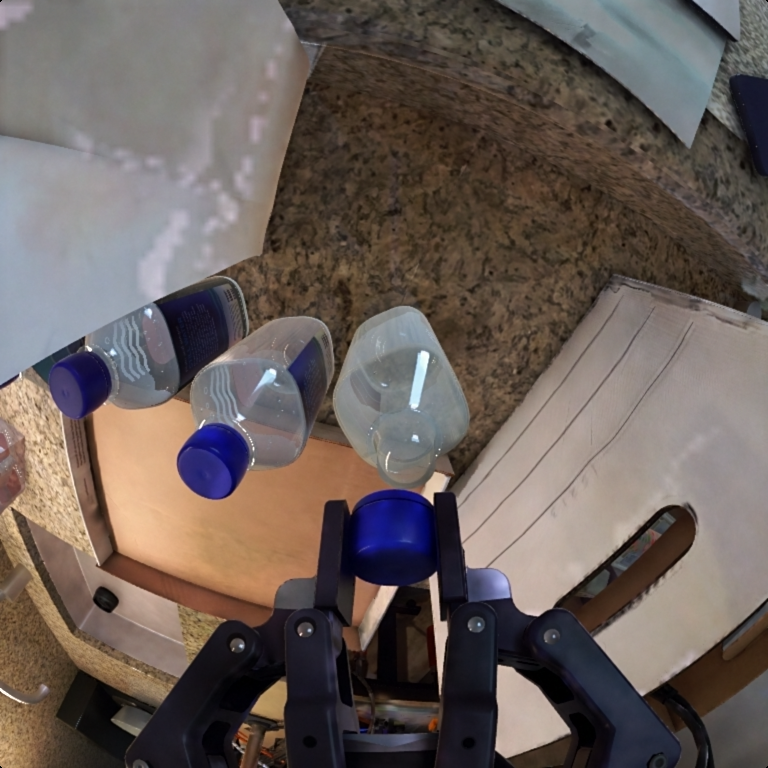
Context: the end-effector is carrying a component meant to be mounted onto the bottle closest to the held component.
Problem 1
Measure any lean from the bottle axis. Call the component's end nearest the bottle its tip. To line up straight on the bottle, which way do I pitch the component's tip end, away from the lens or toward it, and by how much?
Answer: Away from the lens, 13°
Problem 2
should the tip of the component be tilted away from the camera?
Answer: yes
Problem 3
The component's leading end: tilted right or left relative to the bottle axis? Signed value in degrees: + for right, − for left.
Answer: 1
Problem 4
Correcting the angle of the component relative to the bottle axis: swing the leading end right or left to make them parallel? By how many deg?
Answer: 1° left
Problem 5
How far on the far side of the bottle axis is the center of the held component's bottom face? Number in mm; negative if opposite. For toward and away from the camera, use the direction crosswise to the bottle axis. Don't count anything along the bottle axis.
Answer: 4.0
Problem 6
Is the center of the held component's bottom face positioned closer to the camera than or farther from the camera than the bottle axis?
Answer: Farther
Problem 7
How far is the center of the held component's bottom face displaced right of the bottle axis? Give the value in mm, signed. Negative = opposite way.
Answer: -5.5
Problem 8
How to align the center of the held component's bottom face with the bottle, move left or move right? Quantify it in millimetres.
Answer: 5.5 mm right
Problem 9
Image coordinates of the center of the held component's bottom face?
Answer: (393, 514)
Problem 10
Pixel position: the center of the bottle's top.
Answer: (406, 466)
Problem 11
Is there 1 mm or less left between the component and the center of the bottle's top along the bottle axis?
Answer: No
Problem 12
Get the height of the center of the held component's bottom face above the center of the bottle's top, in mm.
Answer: 23.5
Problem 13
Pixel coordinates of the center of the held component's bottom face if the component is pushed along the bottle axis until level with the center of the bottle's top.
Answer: (393, 475)
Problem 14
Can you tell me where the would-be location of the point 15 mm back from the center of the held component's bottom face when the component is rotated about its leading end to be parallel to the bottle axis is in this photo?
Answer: (394, 544)
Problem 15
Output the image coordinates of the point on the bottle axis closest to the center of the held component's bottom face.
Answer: (409, 504)
